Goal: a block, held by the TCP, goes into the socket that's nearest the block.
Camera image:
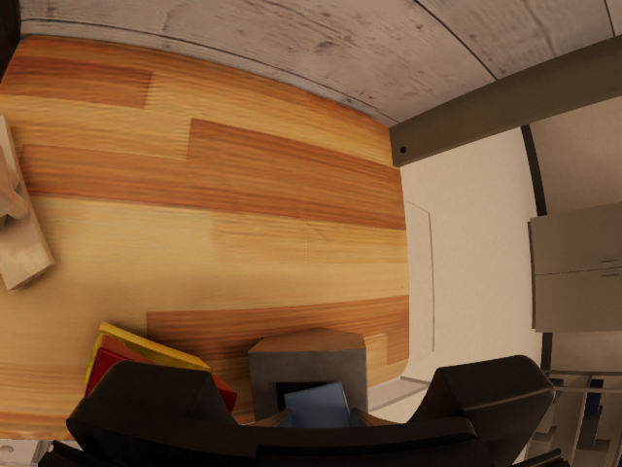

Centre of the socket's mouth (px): (298, 407)
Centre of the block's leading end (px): (319, 411)
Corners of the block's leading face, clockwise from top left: (284, 393), (340, 380), (354, 426), (299, 438)
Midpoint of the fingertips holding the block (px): (319, 415)
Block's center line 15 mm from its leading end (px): (318, 424)
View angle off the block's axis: 26°
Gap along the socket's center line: 3.0 mm
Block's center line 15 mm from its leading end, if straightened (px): (316, 424)
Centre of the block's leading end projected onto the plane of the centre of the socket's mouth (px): (320, 408)
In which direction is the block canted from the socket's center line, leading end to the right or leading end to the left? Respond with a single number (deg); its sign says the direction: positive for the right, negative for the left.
-3
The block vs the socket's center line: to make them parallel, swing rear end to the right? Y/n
No
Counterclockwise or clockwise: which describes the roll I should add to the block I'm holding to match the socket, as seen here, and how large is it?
Clockwise, 12°.
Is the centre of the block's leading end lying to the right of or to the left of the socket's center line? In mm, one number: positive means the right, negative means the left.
11.0
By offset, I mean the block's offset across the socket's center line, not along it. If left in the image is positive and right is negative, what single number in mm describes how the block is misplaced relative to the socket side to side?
-11.0 mm
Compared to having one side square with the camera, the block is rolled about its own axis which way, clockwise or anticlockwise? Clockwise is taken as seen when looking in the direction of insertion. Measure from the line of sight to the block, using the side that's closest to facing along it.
Anticlockwise
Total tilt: 3°
